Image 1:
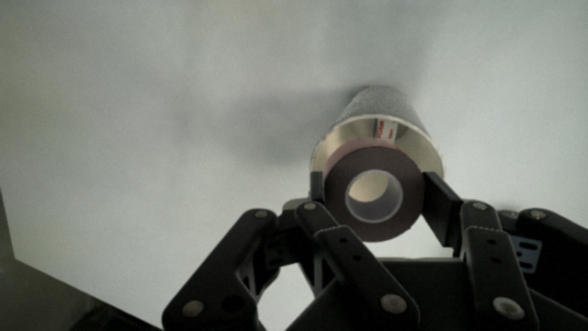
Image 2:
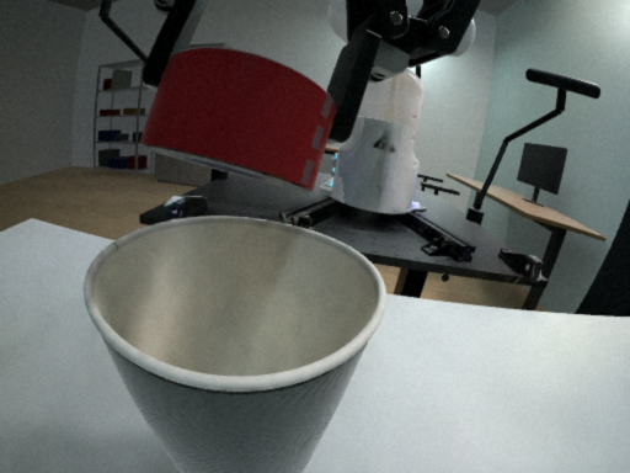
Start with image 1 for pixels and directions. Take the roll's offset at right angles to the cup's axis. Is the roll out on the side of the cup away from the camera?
No
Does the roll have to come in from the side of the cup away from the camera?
No
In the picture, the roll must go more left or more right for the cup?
More right
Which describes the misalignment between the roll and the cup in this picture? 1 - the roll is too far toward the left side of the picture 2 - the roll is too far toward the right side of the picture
1
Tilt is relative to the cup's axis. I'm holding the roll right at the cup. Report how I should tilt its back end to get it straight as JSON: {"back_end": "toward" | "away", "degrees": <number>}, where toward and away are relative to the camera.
{"back_end": "away", "degrees": 12}
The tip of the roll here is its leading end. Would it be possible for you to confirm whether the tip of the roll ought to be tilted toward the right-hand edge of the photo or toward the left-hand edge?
It ought to be tilted toward the right-hand edge.
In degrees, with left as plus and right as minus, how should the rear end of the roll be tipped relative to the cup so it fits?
+11°
